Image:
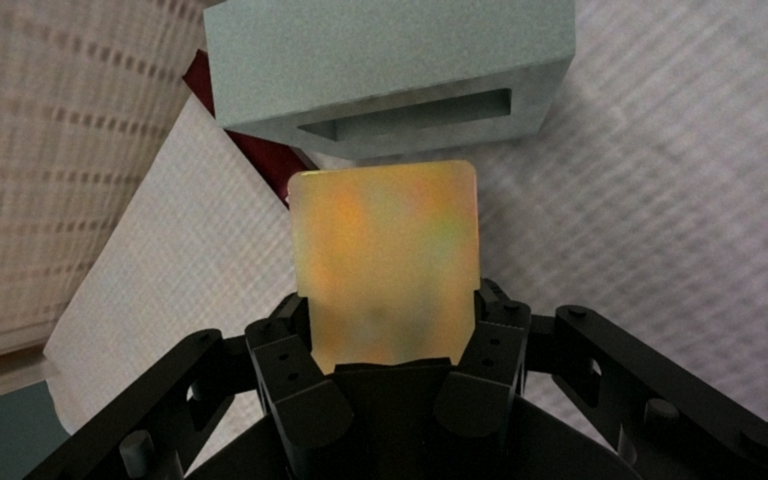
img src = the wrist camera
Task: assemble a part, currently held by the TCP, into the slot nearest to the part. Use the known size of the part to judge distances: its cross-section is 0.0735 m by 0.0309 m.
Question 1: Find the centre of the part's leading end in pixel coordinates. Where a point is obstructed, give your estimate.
(381, 169)
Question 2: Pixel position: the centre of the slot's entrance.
(404, 120)
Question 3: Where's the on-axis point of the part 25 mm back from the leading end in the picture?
(385, 227)
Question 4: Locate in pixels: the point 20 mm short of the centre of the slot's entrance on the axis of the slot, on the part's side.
(407, 172)
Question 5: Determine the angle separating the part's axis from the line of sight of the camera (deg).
84
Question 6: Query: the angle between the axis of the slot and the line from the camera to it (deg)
76
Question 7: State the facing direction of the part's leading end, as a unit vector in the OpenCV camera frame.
[-0.07, -0.99, -0.11]
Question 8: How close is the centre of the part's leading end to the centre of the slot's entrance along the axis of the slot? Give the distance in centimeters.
1.7 cm
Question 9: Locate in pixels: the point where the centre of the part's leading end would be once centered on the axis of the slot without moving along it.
(406, 164)
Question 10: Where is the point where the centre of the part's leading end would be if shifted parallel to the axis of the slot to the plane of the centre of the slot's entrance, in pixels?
(378, 128)
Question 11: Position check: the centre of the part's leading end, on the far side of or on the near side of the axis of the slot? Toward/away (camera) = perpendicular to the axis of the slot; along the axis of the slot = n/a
Far side
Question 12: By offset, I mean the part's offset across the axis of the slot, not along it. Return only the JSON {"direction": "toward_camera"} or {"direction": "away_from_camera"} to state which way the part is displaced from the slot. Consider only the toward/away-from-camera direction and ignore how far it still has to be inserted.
{"direction": "away_from_camera"}
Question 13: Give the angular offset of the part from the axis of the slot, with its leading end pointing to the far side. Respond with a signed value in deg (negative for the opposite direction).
-1
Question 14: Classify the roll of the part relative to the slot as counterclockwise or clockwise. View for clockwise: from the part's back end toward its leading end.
Clockwise
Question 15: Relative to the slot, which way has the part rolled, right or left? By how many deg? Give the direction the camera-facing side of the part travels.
16° right
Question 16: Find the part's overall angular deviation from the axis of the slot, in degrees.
1
